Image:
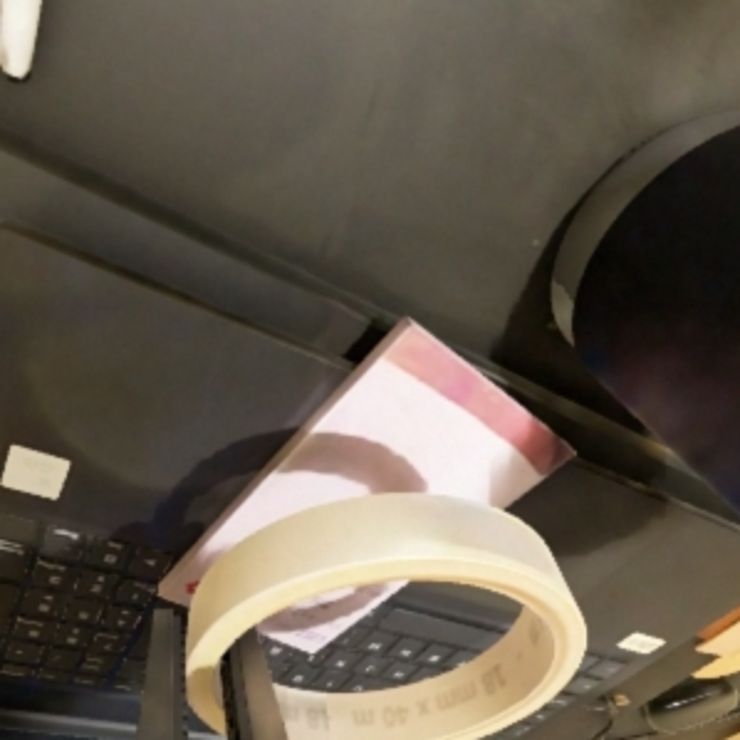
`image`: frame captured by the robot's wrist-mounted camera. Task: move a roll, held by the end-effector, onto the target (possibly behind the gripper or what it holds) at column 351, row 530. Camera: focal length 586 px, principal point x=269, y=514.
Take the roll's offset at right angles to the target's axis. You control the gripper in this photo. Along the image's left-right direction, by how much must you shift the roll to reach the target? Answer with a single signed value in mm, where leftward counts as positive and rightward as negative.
-2.8 mm
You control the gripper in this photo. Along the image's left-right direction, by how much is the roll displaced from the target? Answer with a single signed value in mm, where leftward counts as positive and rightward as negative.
+2.8 mm
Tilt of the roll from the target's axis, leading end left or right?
Right
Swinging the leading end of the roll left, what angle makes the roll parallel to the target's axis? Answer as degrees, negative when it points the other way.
5
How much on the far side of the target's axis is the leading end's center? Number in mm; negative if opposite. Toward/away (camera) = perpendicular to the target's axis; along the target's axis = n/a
-24.7
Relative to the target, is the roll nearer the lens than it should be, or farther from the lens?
Nearer
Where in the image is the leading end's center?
x=367, y=619
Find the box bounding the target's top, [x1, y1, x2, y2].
[152, 319, 577, 654]
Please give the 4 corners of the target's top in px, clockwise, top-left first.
x=414, y=319, x=577, y=454, x=314, y=654, x=152, y=596
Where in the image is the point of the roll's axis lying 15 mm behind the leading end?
x=375, y=667
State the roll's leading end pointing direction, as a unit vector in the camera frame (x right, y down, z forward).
[-0.02, -0.69, 0.72]
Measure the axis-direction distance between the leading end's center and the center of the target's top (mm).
55.9 mm
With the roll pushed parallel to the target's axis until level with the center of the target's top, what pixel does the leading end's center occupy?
x=330, y=485
